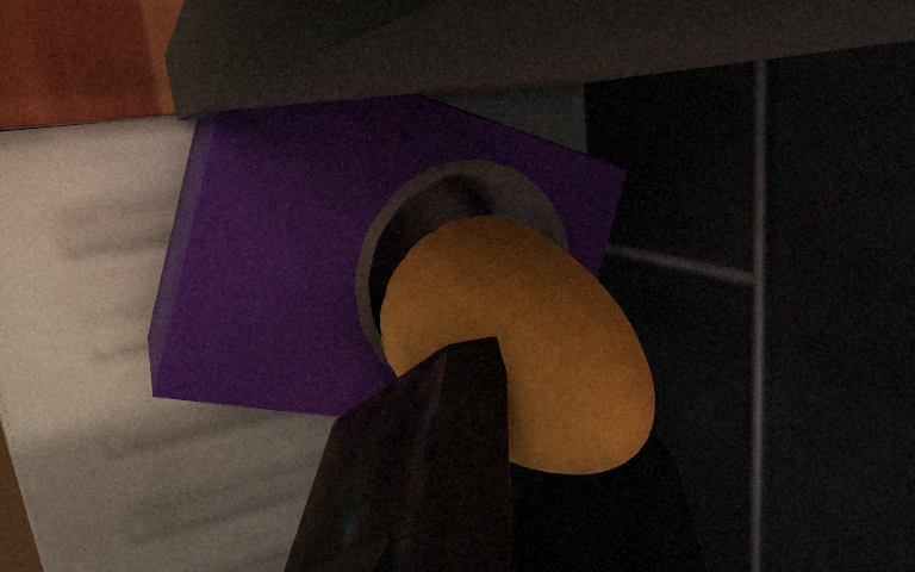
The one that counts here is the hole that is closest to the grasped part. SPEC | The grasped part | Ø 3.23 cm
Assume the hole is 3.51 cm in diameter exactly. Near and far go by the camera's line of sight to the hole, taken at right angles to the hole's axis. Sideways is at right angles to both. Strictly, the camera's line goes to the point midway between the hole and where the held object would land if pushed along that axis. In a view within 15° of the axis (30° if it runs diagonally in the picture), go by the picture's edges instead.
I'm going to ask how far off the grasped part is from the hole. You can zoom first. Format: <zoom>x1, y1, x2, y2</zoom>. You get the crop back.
<zoom>290, 50, 750, 510</zoom>
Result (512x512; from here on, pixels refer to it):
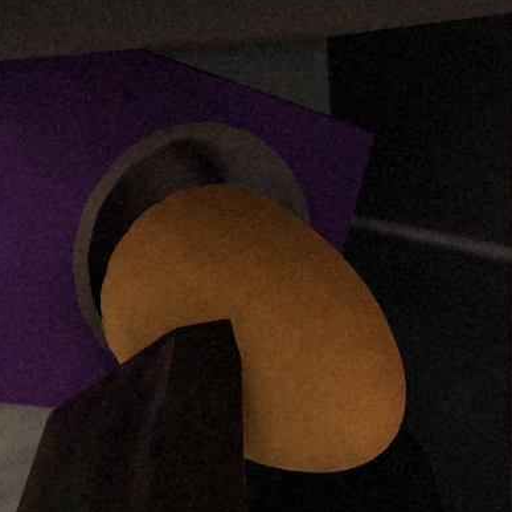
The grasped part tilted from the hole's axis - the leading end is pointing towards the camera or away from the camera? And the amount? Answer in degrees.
away, 1.2°
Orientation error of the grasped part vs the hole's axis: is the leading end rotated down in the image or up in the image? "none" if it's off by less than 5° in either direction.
up
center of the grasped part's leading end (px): (207, 293)
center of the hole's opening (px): (200, 256)
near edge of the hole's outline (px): (99, 209)
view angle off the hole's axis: 28.4°
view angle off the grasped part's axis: 29.6°
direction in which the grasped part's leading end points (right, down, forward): [-0.36, -0.27, 0.89]
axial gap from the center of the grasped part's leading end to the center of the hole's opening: 3.8 mm
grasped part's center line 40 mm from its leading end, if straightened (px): (388, 382)
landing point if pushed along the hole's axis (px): (196, 287)
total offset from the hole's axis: 4.8 mm
